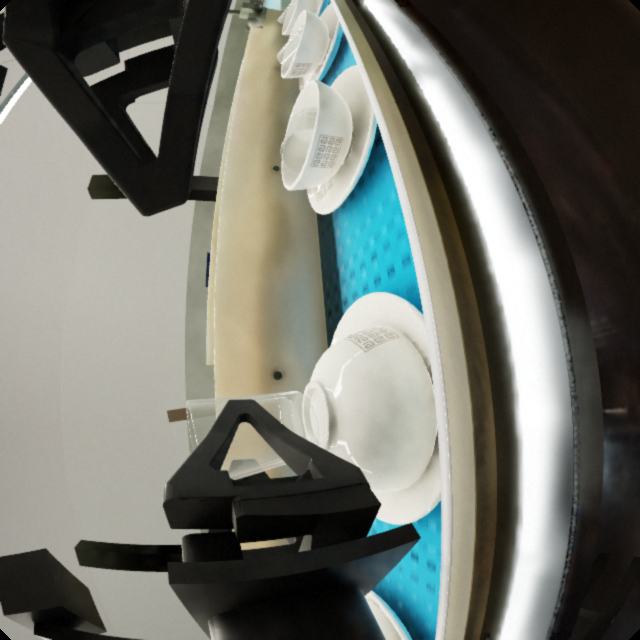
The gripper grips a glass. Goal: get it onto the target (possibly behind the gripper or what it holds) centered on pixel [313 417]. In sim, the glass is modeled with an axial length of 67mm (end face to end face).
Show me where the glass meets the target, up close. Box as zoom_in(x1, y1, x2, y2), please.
zoom_in(140, 320, 380, 560)
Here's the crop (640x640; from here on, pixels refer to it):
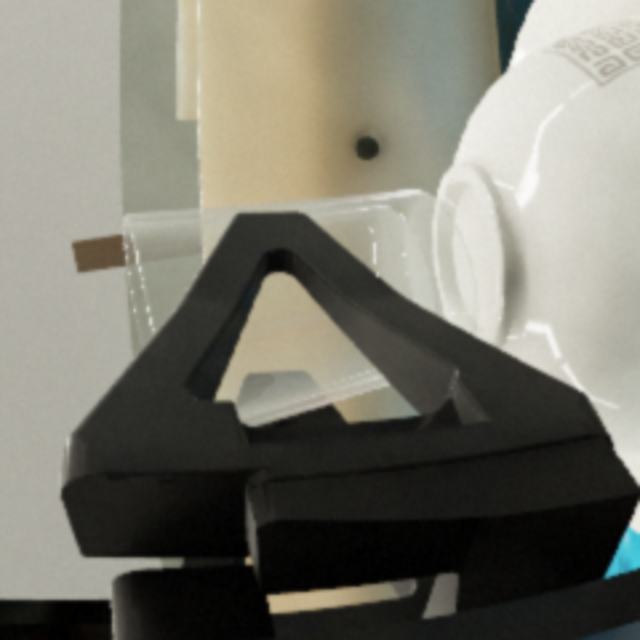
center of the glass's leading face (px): (438, 274)
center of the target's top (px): (463, 260)
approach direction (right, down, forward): [0.93, 0.01, 0.37]
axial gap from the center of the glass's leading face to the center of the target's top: 6.9 mm
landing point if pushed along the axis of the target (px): (467, 271)
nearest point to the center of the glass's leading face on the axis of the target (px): (434, 263)

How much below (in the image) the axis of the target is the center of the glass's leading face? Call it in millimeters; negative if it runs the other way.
2.7

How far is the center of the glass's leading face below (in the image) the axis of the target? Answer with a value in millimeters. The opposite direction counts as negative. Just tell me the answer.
2.7

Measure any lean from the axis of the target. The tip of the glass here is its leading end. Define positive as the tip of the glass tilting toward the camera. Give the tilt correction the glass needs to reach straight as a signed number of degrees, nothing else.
7

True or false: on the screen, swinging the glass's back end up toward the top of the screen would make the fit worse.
False

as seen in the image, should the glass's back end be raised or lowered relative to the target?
it should be raised.

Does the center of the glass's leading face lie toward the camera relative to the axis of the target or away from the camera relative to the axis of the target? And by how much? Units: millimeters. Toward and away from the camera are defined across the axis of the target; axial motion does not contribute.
1.9 mm toward
